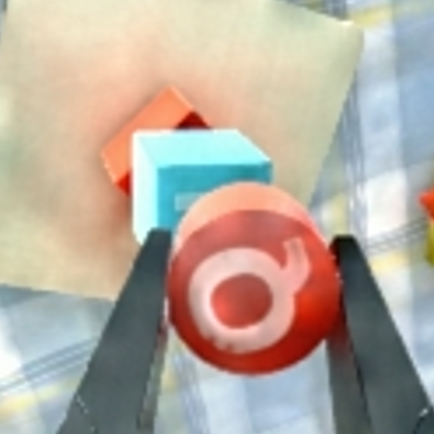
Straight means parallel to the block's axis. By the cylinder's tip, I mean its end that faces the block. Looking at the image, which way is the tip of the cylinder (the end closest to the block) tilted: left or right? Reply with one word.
right
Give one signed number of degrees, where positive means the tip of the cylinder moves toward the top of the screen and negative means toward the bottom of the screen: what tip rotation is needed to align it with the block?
10.0
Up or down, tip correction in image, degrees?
Up 10.0°
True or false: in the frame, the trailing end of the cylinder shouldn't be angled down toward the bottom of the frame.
False
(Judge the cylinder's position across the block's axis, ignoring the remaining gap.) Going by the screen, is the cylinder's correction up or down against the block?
The correction is down on the screen.
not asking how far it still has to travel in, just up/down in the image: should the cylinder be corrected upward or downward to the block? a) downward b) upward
a
